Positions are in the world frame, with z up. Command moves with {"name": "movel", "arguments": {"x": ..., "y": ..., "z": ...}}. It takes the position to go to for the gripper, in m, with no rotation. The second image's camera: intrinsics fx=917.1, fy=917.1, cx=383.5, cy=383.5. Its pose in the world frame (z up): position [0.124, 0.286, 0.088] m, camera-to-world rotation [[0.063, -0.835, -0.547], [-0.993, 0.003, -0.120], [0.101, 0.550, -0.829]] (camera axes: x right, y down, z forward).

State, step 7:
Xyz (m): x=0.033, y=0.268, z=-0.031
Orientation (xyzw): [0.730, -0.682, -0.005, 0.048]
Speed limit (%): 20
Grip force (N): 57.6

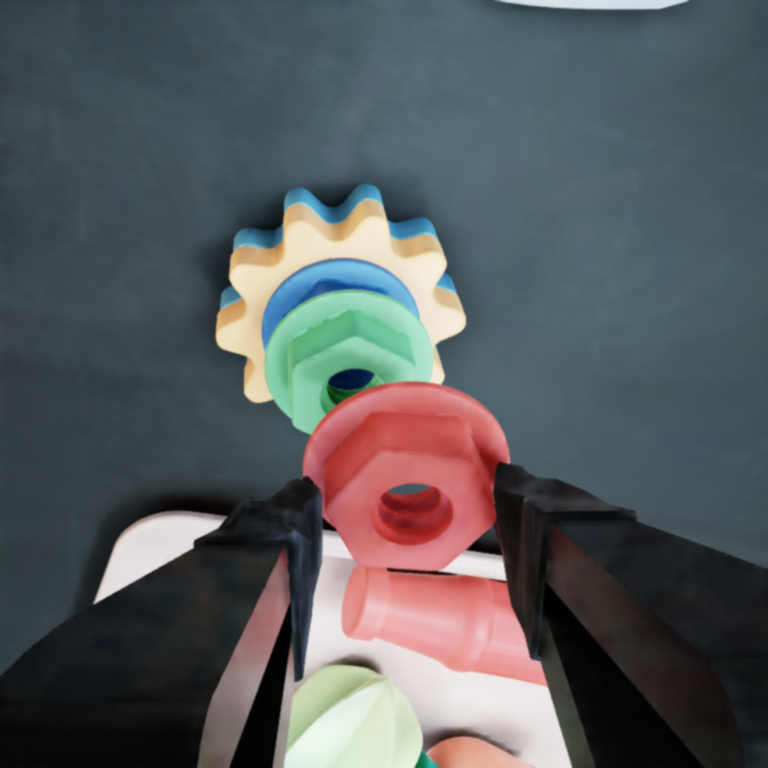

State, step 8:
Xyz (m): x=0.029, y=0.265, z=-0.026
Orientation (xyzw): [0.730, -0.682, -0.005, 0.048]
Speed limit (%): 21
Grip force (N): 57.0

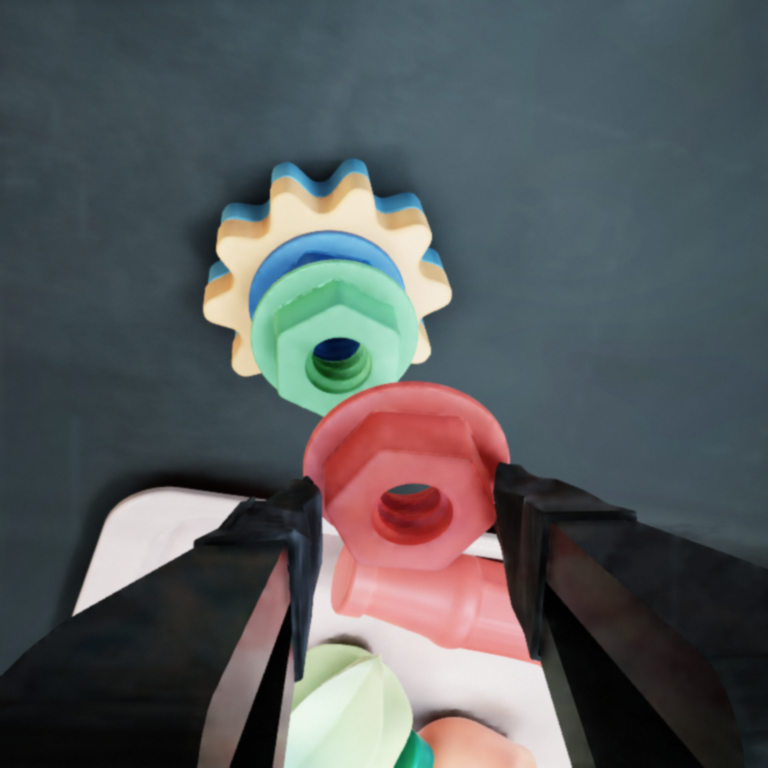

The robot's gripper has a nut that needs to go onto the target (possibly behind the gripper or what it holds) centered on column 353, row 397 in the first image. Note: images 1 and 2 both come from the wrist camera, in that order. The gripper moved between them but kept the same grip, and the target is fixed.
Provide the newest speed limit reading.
21%
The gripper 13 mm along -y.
{"name": "movel", "arguments": {"x": 0.029, "y": 0.252, "z": -0.026}}
